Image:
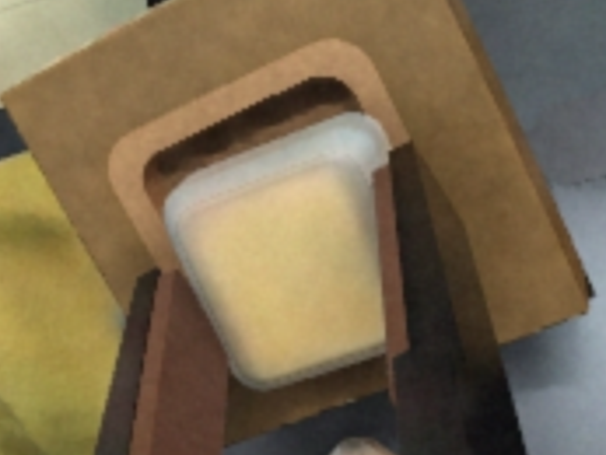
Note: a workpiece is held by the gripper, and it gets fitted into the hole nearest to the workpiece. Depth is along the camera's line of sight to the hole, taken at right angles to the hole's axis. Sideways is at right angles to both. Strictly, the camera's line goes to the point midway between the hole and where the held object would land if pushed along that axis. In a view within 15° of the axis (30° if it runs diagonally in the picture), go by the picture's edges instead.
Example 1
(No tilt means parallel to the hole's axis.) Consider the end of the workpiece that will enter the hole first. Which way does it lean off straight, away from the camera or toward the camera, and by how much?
Away from the camera, 4°

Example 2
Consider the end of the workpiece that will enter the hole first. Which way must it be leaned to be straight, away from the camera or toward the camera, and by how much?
Toward the camera, 4°

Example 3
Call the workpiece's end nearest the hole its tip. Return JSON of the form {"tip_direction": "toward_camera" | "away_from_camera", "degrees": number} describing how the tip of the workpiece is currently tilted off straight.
{"tip_direction": "away_from_camera", "degrees": 4}

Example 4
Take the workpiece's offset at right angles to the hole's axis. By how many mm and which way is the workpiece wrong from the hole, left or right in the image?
5.0 mm right

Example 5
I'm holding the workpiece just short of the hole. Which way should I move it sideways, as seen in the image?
Left.

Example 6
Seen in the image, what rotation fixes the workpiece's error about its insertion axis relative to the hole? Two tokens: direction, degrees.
anticlockwise 4

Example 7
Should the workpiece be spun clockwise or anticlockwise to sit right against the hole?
anticlockwise

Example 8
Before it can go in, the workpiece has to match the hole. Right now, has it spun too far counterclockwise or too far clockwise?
clockwise

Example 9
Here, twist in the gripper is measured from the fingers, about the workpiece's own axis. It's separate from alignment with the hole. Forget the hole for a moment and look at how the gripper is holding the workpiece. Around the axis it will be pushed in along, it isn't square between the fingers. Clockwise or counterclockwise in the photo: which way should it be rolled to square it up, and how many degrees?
counterclockwise, 6 degrees
